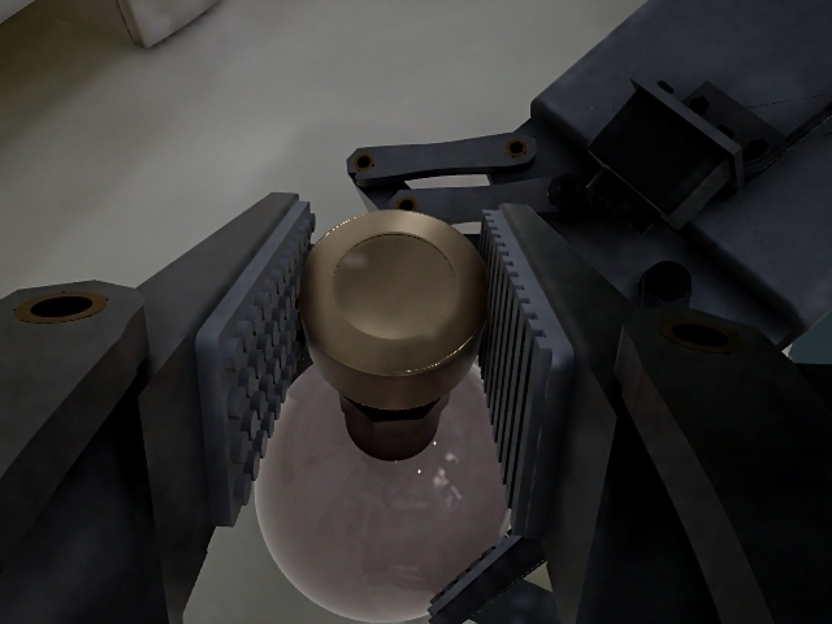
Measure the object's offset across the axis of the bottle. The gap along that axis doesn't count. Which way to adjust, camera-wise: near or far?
Far.
